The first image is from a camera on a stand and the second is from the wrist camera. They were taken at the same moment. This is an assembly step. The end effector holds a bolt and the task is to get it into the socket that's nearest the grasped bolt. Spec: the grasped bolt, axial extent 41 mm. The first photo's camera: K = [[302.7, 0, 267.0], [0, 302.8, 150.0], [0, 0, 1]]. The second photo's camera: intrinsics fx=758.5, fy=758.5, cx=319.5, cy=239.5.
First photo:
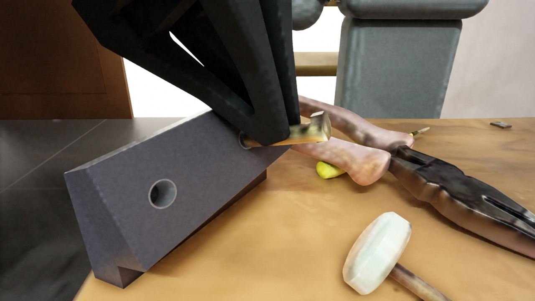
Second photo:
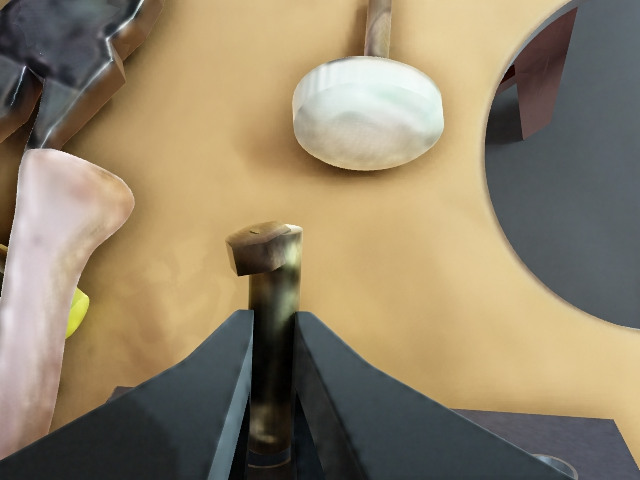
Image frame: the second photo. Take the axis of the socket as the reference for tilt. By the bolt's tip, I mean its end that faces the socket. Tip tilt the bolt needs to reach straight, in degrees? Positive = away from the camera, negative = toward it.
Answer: +4.6°
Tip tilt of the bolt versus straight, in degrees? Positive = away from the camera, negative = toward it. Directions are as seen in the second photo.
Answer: -4.6°
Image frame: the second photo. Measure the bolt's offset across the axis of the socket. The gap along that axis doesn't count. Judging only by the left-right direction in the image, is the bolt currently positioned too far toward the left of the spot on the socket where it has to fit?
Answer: No
